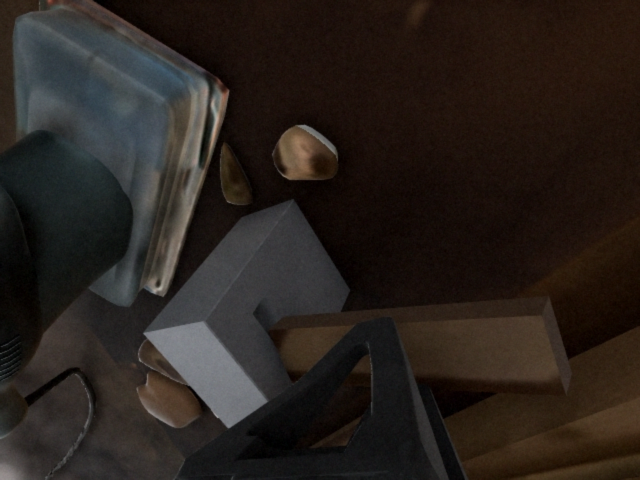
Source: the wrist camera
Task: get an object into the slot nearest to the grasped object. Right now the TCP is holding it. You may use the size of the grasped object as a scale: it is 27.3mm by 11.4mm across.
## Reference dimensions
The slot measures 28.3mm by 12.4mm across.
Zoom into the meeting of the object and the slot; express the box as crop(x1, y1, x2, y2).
crop(100, 110, 470, 480)
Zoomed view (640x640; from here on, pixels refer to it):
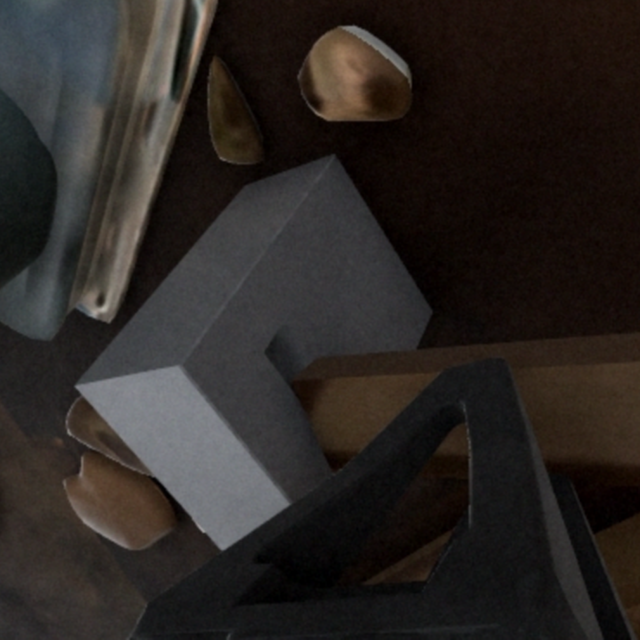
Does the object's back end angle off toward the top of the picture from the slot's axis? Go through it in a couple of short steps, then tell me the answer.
Leading end at (324, 414)
50 mm back along its center line: (487, 411)
If it were straight, that would be at (495, 392)
The difference has a component of 17.4 px toward the bottom of the picture
At about 4.6 px/mm, that's 17.4 / 4.6 = 3.8 mm
Its back end leans asin(3.8 / 50) = 4° that way, so its leading end points toward the top of the picture
Answer: No
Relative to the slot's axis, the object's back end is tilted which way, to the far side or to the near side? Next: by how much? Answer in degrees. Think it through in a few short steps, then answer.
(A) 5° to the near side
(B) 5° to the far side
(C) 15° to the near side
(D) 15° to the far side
Leading end at (324, 414)
50 mm back along its center line: (487, 411)
If it were straight, that would be at (495, 392)
The difference has a component of 9.7 px to the near side
At about 2.14 px/mm, that's 9.7 / 2.14 = 4.5 mm
Its back end leans asin(4.5 / 50) = 5° that way, so its leading end points to the far side
Answer: A
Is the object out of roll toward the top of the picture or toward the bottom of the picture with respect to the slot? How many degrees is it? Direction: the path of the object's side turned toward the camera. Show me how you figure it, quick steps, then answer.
Across its leading end, its midline runs from (304, 368) to (344, 458)
Matched to the slot, that would run from (297, 377) to (351, 449)
So it's rolled about 14° toward the top of the picture
Answer: Up, 14°
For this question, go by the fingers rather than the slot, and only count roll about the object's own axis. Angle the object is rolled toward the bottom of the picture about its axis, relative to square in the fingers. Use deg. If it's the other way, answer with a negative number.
-12
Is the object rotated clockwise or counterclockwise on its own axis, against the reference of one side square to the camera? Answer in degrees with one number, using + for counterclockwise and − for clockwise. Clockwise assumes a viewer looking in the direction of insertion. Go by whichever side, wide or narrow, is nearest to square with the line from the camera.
33
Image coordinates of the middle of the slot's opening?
(302, 374)
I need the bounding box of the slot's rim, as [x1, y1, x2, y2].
[263, 320, 338, 428]
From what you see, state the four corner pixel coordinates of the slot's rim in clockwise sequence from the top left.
(284, 320), (338, 394), (320, 428), (263, 352)
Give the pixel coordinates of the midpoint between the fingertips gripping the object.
(503, 412)
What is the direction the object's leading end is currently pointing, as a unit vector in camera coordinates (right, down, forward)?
[-0.76, 0.16, 0.63]
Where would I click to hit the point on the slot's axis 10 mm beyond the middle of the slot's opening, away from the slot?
(331, 369)
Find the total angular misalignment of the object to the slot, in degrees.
7°
